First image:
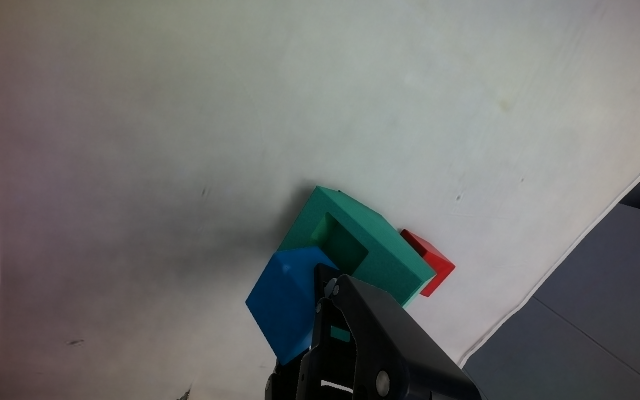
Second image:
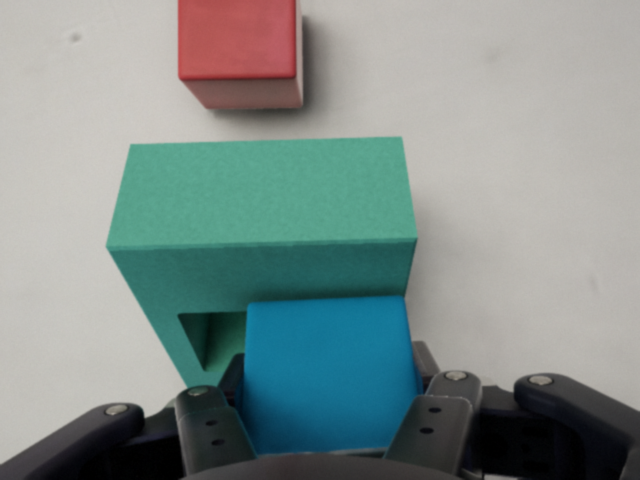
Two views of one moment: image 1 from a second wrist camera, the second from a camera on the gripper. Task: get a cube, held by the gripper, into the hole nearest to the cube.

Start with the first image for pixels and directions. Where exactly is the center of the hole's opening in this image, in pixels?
(330, 253)

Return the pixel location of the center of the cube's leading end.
(321, 288)

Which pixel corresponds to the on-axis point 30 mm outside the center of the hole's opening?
(306, 255)

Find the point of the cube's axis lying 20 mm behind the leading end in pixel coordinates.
(306, 294)

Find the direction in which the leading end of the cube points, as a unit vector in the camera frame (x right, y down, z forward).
[0.58, 0.08, 0.81]

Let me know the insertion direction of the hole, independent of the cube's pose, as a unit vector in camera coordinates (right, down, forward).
[0.61, 0.13, 0.78]

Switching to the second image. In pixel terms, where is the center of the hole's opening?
(259, 343)

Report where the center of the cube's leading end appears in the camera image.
(327, 335)

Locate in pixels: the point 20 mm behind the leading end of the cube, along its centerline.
(330, 389)

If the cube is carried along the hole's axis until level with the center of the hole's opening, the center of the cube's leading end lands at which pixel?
(326, 324)

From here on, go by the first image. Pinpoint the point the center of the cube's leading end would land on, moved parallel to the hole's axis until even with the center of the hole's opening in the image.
(324, 287)

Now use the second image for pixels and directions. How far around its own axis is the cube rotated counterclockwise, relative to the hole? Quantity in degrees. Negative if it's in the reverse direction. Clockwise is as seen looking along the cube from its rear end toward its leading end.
0.6

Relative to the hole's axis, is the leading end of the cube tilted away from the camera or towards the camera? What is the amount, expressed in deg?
3.6 degrees away

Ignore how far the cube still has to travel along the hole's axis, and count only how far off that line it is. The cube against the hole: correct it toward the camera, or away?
away

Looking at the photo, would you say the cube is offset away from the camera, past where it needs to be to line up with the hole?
No

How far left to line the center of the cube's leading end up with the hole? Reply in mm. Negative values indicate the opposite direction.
25

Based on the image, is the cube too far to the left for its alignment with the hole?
No

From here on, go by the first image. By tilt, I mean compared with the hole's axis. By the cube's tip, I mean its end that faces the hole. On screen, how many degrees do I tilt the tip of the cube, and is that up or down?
3.4°, down

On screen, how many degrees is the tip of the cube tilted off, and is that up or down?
3.4°, up

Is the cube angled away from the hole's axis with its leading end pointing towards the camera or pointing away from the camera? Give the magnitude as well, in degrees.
1.4 degrees away
